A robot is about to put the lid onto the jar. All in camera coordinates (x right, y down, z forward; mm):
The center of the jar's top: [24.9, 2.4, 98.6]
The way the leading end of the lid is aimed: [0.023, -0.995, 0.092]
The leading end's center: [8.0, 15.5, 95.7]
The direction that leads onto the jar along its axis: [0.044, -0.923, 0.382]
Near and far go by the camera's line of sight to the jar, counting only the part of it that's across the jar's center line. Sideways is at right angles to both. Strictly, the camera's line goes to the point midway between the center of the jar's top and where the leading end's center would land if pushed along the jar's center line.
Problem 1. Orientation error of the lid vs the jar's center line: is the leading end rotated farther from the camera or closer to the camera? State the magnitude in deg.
17.2° closer
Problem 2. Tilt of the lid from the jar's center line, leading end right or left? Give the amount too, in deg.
1.7° right
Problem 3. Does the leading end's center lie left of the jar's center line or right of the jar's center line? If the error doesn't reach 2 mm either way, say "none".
Left
